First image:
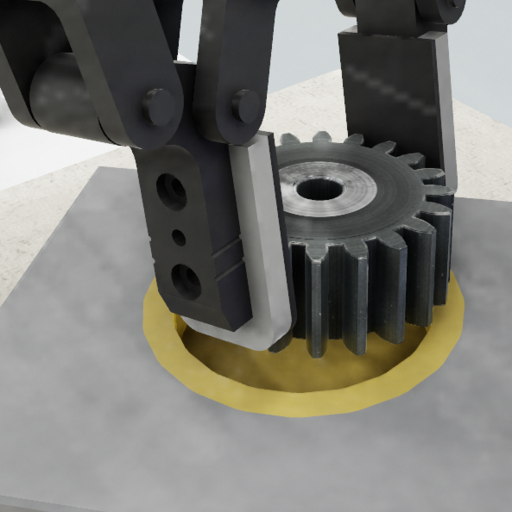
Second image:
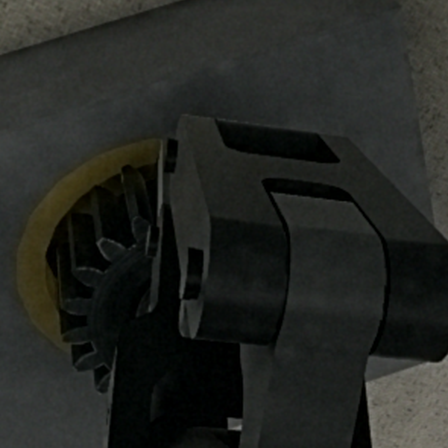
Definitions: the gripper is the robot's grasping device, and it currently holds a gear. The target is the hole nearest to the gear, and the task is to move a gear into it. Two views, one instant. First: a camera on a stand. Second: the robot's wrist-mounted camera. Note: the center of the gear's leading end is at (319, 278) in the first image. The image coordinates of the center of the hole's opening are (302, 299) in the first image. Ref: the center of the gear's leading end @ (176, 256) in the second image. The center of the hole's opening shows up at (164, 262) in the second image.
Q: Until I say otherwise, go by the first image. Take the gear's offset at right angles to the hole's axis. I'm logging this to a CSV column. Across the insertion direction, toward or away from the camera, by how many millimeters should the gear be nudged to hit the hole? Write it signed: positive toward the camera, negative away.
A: 2.4
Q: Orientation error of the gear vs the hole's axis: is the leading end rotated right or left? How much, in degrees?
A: left, 1°
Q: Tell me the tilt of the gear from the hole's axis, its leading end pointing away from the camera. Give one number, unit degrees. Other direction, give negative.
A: -4
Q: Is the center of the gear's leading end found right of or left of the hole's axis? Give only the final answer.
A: right
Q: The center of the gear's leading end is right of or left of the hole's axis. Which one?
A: right
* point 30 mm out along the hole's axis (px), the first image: (298, 168)
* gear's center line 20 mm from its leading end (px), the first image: (319, 188)
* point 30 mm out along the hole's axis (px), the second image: (187, 358)
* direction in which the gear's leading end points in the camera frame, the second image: [-0.22, -0.44, 0.87]
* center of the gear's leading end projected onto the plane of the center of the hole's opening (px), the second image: (174, 247)
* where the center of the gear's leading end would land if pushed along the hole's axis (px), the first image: (320, 291)
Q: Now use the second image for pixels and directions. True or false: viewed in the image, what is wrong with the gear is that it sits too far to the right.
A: True
